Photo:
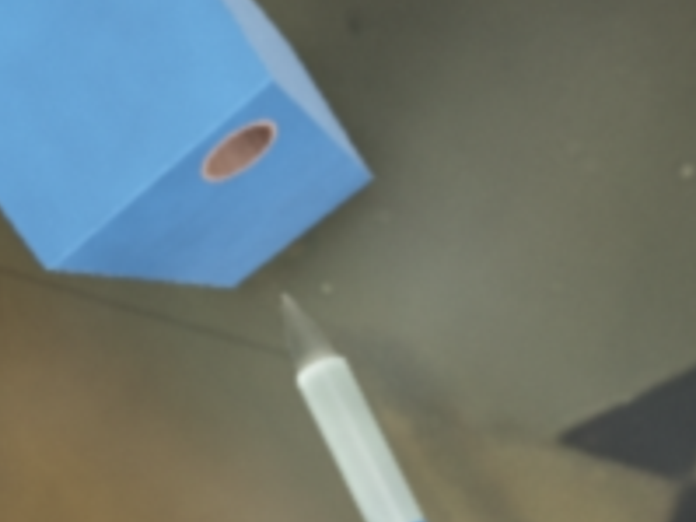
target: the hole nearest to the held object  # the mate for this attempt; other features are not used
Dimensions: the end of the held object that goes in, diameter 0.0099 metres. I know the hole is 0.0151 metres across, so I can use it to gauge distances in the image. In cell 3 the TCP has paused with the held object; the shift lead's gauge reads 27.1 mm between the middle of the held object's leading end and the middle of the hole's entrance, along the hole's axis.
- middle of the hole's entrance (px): (239, 151)
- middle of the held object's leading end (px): (283, 294)
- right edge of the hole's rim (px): (272, 129)
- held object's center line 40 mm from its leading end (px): (372, 476)
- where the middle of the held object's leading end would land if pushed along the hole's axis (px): (198, 169)
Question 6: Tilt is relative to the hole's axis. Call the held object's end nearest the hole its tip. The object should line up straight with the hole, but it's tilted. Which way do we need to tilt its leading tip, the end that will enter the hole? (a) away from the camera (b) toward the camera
b
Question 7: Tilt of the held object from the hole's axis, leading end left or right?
right
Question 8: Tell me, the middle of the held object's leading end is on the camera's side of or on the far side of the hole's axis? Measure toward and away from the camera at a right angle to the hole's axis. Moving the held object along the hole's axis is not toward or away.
camera's side
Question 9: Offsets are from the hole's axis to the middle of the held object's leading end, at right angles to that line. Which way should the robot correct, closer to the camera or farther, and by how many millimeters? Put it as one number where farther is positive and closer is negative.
+4 mm
